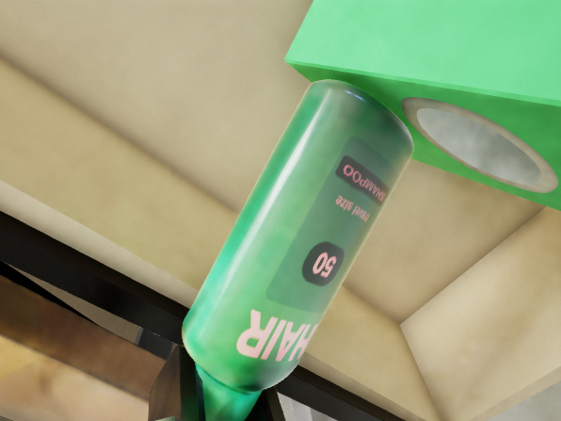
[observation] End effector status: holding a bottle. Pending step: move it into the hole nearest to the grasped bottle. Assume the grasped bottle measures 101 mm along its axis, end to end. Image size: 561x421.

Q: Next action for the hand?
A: Swing the bottle's back end 4.9° further from the camera, pivoting on its leading end. Shift the bottle 30.2 mm to the right. Then push it straight in.
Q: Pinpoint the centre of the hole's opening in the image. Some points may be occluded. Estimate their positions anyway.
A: (478, 149)
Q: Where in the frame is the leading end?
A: (367, 112)
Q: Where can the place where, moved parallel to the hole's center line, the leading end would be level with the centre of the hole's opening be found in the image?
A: (373, 102)
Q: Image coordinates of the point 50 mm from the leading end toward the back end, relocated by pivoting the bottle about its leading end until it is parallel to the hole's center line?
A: (284, 262)
